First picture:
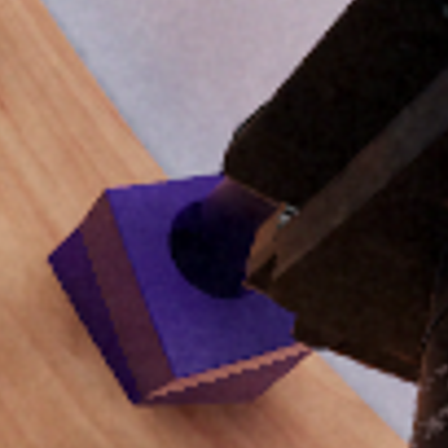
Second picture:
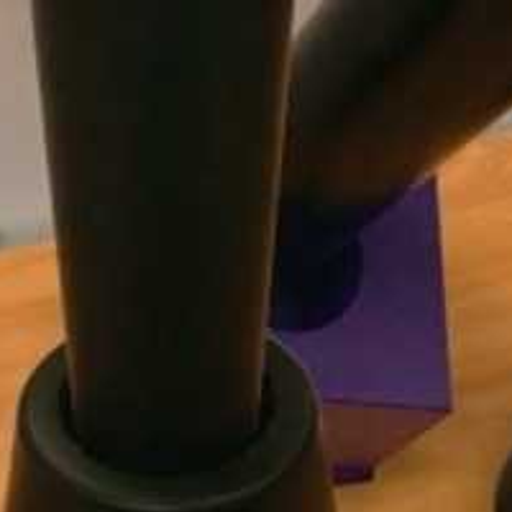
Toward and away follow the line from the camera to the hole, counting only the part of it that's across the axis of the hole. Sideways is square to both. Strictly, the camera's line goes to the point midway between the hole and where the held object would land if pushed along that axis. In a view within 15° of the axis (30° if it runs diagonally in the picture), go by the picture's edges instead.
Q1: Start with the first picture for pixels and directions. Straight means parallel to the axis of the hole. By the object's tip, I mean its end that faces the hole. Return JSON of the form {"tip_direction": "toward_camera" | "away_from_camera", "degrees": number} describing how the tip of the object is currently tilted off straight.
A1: {"tip_direction": "away_from_camera", "degrees": 7}

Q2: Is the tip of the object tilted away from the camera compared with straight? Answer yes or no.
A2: yes

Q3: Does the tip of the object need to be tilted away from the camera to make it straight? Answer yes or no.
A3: no

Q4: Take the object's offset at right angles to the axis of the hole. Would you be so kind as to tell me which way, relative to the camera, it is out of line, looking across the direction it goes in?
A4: Away from the camera
